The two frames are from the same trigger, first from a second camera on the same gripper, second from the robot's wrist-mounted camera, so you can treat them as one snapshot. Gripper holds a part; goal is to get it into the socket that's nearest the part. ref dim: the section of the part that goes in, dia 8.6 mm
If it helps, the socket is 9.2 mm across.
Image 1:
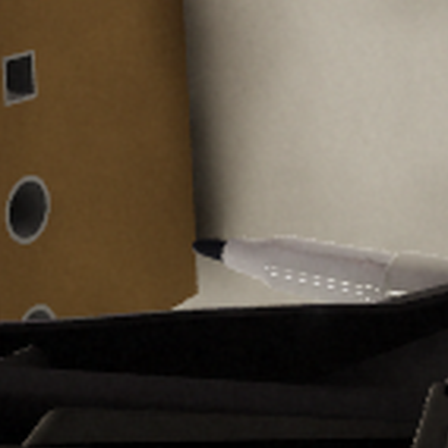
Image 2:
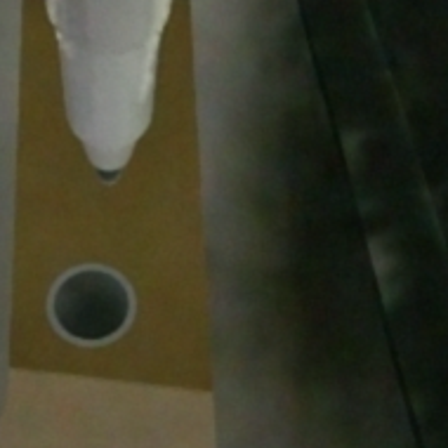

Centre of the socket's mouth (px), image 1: (28, 209)
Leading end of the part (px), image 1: (193, 244)
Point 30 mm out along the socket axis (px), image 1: (185, 227)
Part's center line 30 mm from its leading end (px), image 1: (362, 279)
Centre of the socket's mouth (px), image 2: (91, 304)
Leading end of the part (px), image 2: (109, 178)
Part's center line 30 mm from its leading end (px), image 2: (108, 38)
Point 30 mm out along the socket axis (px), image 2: (83, 183)
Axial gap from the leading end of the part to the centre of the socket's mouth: 31.0 mm
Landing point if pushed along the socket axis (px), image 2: (113, 304)
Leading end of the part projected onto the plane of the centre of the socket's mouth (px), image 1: (30, 225)
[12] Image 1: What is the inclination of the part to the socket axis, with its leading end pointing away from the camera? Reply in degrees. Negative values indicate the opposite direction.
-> 5
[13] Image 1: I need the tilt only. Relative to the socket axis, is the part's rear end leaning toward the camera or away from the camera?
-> Toward
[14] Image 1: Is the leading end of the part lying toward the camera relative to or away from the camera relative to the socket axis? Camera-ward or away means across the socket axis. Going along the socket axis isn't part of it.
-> Away
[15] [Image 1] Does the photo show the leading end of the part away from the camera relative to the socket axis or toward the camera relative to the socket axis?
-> Away
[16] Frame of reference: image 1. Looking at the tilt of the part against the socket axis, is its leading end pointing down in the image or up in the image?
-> Up
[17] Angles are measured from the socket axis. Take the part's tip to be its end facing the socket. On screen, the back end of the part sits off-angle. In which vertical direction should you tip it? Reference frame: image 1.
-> Up
